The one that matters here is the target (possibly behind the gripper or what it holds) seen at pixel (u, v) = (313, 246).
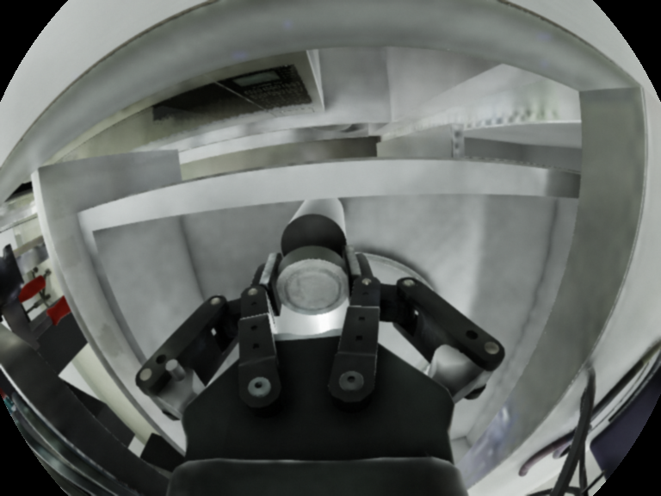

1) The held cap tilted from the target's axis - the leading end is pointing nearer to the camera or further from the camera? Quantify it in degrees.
10 degrees nearer

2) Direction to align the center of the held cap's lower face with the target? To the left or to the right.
Left

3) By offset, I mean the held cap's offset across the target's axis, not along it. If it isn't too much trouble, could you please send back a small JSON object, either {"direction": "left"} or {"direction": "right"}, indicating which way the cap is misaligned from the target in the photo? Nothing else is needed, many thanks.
{"direction": "right"}

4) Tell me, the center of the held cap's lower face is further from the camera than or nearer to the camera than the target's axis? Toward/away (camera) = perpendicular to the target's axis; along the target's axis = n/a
Further

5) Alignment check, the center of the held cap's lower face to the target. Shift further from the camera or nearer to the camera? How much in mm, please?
12.7 mm nearer

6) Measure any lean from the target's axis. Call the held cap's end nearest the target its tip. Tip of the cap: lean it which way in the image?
Right
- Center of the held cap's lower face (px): (312, 275)
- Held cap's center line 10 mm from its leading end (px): (312, 286)
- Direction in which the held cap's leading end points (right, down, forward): [-0.08, -0.54, 0.84]
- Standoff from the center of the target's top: 12.7 mm
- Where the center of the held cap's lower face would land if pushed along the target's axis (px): (314, 265)
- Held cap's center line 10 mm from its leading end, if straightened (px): (310, 283)
